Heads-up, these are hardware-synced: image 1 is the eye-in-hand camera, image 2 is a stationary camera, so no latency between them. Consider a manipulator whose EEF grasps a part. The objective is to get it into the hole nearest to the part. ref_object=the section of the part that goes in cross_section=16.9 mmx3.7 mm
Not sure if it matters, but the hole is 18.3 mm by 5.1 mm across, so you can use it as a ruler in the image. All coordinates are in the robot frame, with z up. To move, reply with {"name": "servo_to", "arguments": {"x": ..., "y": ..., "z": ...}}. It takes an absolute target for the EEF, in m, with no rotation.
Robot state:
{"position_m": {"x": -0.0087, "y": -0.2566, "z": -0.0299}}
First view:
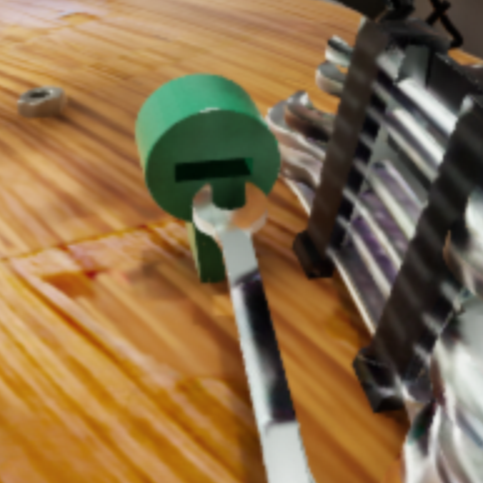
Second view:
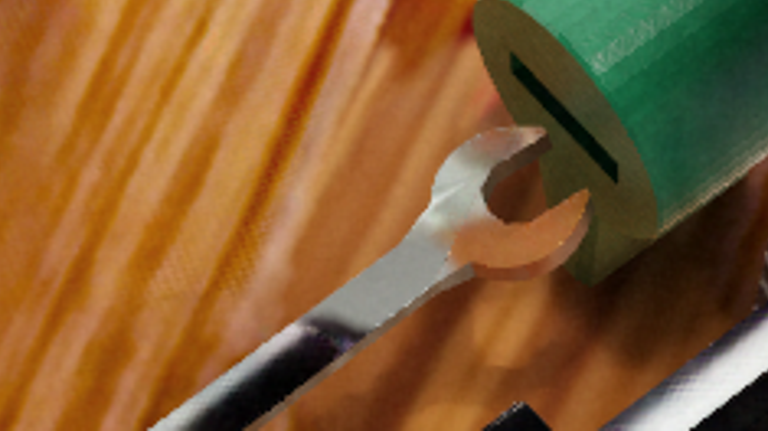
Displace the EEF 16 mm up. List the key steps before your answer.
Now at {"x": -0.0087, "y": -0.2566, "z": -0.0299}
Move by {"x": 0.0000, "y": 0.0000, "z": 0.0160}
x: -0.0087 + 0.0000 = -0.0087
y: -0.2566 + 0.0000 = -0.2566
z: -0.0299 + 0.0160 = -0.0139
Final answer: {"name": "servo_to", "arguments": {"x": -0.0087, "y": -0.2566, "z": -0.0139}}
